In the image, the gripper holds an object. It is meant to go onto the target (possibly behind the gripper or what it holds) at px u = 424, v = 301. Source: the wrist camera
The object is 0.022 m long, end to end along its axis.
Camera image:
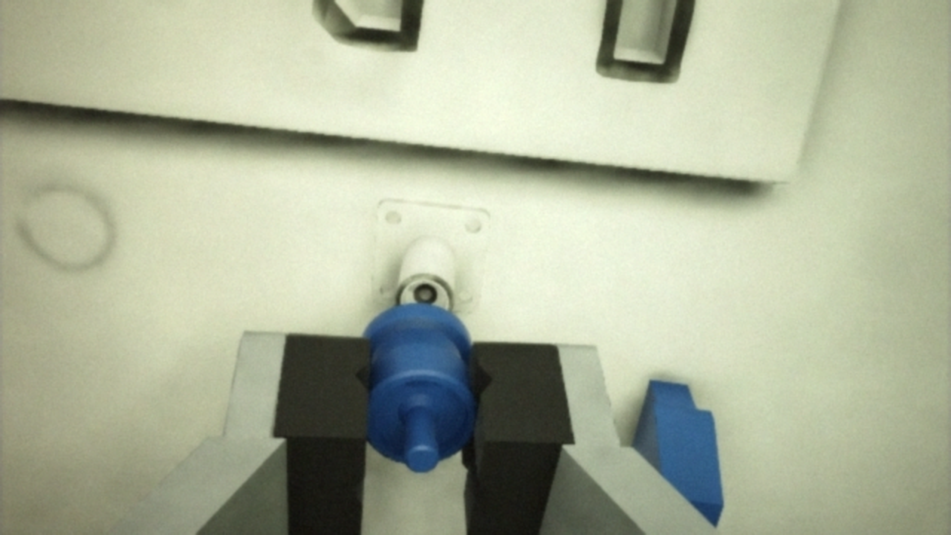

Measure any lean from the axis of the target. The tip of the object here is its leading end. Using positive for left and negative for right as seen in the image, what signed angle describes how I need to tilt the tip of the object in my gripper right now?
-5°
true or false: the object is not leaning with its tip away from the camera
true
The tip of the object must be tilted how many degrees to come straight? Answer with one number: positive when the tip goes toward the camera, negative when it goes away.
-3°
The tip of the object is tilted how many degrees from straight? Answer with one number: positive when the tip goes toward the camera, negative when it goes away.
+3°
